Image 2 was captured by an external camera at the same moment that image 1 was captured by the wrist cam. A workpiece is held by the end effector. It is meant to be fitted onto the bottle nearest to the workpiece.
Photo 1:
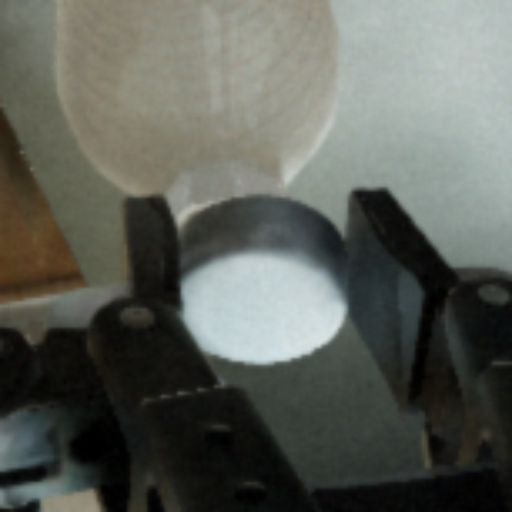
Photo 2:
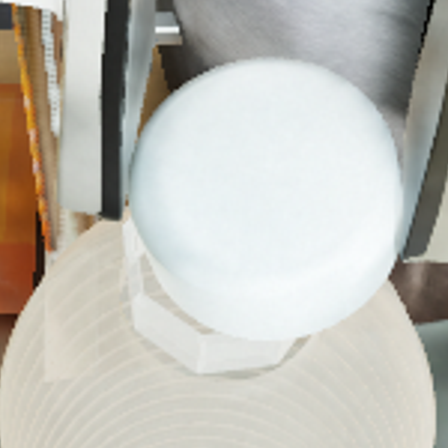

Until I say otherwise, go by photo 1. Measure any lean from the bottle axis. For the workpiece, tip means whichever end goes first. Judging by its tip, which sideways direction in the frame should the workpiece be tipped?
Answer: Left
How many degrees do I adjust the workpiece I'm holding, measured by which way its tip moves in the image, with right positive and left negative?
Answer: -11°
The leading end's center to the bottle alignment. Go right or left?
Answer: left
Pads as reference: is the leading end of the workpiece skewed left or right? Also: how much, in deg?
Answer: right, 12°
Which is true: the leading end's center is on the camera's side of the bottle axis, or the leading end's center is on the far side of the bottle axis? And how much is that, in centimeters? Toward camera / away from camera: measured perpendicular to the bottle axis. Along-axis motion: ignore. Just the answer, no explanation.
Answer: camera's side, 0.09 cm
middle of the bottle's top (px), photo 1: (226, 245)
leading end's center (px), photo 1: (260, 256)
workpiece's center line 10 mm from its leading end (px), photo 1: (257, 299)
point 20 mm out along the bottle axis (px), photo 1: (240, 332)
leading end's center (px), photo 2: (273, 221)
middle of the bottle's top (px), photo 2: (224, 249)
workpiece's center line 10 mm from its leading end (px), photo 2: (261, 180)
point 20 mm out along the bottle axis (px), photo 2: (231, 170)
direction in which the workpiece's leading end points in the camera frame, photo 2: [0.20, 0.53, 0.82]
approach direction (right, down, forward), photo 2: [0.01, 0.52, 0.86]
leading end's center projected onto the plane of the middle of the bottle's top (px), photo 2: (271, 239)
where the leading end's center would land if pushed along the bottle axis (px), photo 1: (256, 236)
